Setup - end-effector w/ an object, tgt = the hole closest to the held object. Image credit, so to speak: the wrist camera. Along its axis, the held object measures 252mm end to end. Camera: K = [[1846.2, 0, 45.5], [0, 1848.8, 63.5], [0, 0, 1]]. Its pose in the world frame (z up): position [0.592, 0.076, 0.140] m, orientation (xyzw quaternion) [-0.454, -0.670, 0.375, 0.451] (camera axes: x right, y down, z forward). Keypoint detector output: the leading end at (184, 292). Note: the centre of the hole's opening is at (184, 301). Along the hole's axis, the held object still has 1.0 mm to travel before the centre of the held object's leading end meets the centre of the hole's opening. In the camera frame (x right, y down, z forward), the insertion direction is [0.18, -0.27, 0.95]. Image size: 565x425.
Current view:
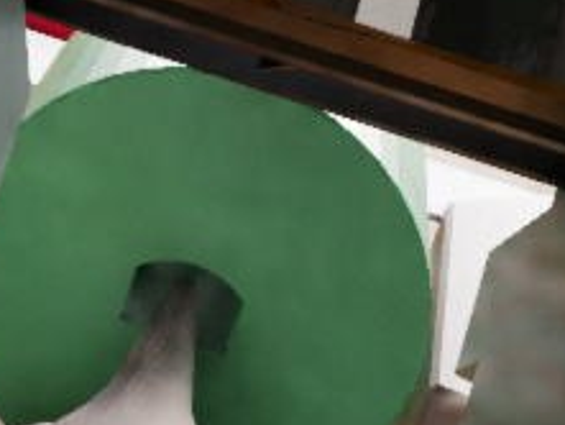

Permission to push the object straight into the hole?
Yes. It's lined up and straight, so guide it straight in.
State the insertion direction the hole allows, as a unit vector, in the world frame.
[-1.00, 0.00, 0.00]
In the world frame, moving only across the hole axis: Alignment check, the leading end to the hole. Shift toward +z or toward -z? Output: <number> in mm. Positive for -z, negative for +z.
1.6
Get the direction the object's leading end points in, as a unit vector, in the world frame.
[-1.00, 0.01, 0.00]
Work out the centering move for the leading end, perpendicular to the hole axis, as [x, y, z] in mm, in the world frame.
[0.0, 0.3, -1.6]
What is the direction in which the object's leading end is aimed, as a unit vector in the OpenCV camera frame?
[0.19, -0.27, 0.95]
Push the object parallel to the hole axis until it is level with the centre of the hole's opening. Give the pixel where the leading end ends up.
(185, 288)
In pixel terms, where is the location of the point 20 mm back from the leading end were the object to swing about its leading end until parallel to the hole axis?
(165, 361)
